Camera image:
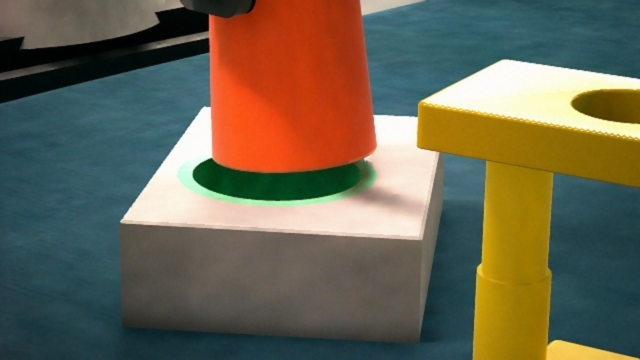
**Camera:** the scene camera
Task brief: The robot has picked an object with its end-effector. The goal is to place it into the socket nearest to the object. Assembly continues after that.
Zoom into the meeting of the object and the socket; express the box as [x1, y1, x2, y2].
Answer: [170, 0, 520, 350]
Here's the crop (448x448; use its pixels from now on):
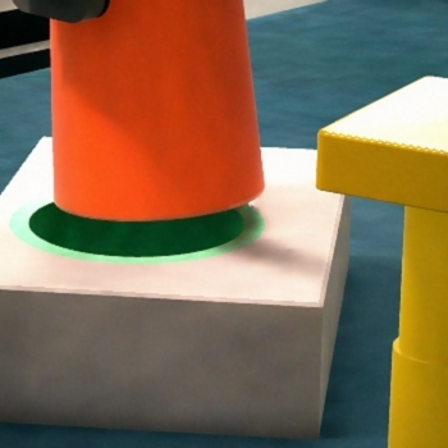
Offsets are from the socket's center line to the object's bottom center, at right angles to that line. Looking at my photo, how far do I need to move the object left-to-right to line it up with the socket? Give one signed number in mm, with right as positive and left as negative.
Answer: -4.7 mm
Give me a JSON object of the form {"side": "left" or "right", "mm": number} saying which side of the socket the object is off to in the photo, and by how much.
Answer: {"side": "right", "mm": 4.7}
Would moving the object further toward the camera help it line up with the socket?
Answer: Yes
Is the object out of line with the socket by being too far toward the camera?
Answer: No
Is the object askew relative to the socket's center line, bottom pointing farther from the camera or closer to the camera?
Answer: Closer
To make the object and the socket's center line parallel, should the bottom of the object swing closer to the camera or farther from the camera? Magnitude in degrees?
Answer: 3° farther
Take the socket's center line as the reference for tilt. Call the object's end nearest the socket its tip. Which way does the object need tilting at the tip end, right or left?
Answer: Left
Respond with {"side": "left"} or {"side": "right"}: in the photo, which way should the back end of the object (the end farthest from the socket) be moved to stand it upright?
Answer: {"side": "right"}
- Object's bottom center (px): (159, 193)
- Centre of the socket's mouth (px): (137, 221)
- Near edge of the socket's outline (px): (136, 257)
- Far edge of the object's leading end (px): (159, 168)
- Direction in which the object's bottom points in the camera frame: [0.06, 0.96, 0.26]
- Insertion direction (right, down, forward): [-0.01, 0.95, 0.31]
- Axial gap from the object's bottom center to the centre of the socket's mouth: 0.46 cm
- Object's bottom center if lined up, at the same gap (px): (137, 201)
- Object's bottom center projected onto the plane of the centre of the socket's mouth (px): (159, 213)
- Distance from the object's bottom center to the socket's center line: 0.75 cm
